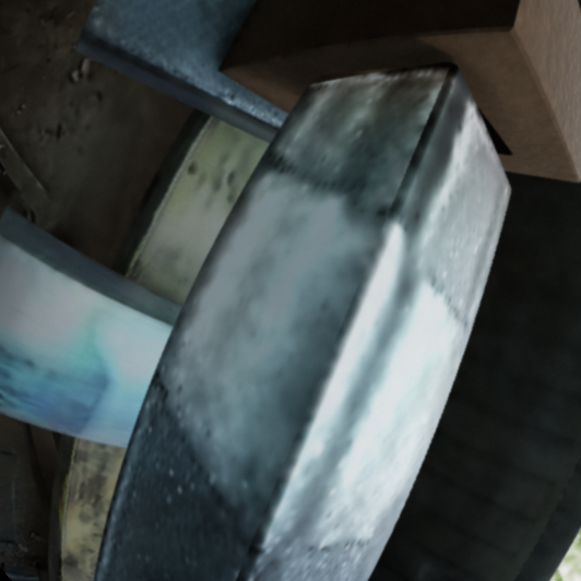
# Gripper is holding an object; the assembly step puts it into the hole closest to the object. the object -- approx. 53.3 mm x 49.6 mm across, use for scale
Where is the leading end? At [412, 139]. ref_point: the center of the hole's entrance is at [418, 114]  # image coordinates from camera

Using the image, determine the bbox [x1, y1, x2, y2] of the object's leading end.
[303, 60, 512, 192]
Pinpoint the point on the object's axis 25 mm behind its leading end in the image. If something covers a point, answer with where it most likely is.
[381, 211]
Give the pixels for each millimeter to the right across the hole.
3.0
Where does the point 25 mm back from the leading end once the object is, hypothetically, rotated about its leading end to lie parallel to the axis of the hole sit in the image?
[384, 218]
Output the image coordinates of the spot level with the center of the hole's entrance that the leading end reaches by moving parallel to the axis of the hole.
[424, 106]
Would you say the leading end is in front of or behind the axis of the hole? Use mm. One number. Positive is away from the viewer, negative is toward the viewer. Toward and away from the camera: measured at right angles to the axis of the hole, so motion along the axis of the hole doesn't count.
-9
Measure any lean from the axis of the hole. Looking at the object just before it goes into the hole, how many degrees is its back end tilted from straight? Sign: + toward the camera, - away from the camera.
+16.0°
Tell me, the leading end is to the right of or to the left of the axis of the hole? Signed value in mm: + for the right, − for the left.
1
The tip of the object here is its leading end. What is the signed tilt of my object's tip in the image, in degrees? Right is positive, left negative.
3.5°
